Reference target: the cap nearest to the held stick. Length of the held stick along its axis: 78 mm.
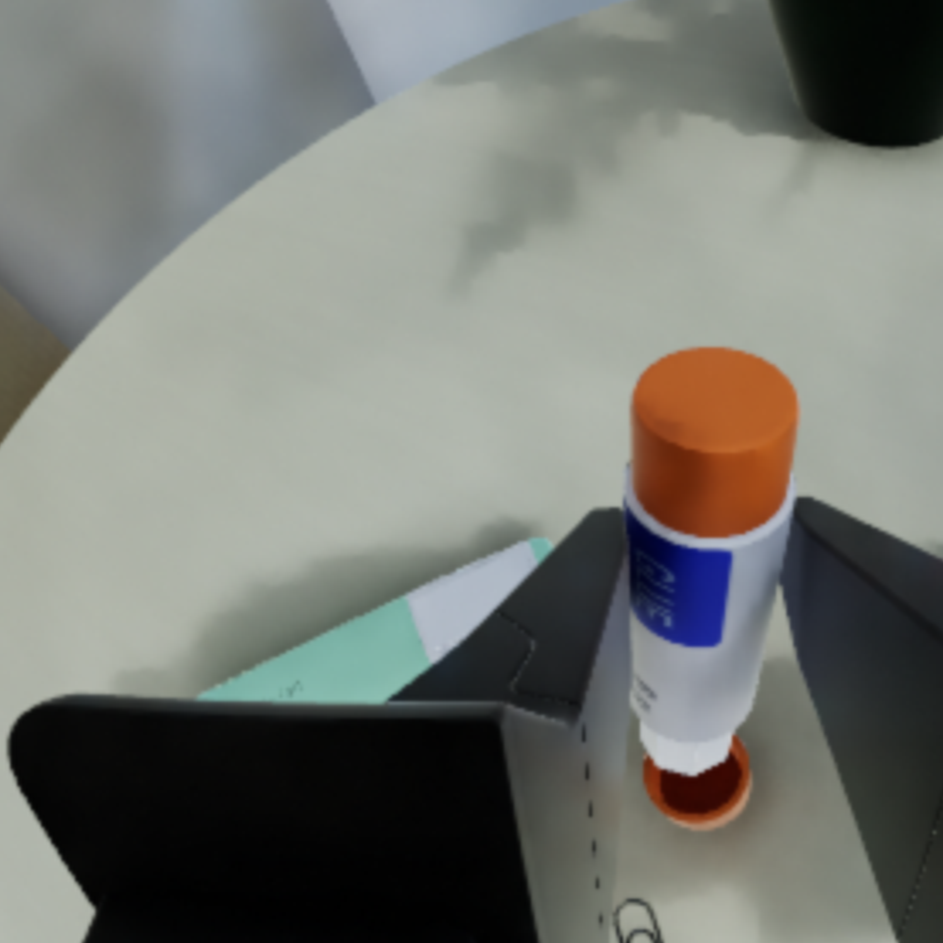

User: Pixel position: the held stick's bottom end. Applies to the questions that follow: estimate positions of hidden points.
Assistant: [687, 733]
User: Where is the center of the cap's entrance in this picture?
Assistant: [695, 770]
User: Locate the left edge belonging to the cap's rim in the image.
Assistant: [649, 772]
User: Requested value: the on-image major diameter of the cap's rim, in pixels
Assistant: 93 px
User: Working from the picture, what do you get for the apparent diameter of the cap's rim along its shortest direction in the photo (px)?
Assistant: 89 px
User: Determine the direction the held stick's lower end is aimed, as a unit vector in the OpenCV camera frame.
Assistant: [0.03, 0.72, 0.69]
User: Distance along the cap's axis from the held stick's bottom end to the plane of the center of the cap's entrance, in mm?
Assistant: Unclear when looking along the axis: roughly 14 to 32 mm. A look from the side would help.
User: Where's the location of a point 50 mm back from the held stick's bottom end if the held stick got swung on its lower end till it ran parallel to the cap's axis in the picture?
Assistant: [653, 655]
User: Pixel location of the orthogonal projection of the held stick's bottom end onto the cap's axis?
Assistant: [687, 754]
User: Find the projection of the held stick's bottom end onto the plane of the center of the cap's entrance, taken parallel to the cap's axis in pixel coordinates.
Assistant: [695, 751]
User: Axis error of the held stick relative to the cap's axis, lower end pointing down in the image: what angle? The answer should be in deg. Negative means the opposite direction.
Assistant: +15
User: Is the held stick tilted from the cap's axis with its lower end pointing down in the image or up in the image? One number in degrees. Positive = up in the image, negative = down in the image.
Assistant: -15
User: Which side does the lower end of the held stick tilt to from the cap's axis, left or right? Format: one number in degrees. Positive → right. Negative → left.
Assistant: -8
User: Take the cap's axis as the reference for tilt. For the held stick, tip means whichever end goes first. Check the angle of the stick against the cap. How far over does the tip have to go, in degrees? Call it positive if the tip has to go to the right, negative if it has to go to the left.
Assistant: +8°
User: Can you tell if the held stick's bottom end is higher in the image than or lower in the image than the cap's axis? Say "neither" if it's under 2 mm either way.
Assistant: higher
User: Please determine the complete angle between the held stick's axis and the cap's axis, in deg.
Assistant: 17 degrees
